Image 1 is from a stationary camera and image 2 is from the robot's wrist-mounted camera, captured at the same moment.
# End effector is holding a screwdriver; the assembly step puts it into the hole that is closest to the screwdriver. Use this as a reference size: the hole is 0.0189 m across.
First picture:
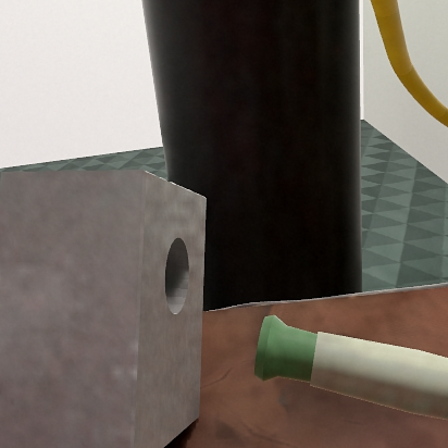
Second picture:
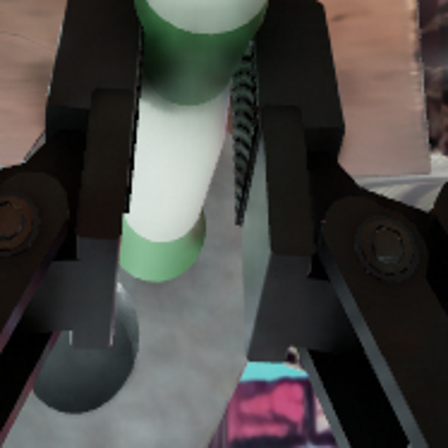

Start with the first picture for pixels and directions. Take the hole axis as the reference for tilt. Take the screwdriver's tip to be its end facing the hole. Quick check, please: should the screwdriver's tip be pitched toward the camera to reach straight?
No
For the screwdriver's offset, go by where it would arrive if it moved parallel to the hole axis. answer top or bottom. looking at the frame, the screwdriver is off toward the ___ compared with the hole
bottom
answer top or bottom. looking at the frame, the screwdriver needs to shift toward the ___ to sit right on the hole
top
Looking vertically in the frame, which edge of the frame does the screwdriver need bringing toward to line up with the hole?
The top edge
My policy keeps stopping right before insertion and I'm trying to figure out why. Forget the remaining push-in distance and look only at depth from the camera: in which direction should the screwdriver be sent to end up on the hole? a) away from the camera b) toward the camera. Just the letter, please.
a
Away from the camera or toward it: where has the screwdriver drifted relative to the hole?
Toward it
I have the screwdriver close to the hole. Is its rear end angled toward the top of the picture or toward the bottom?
Bottom
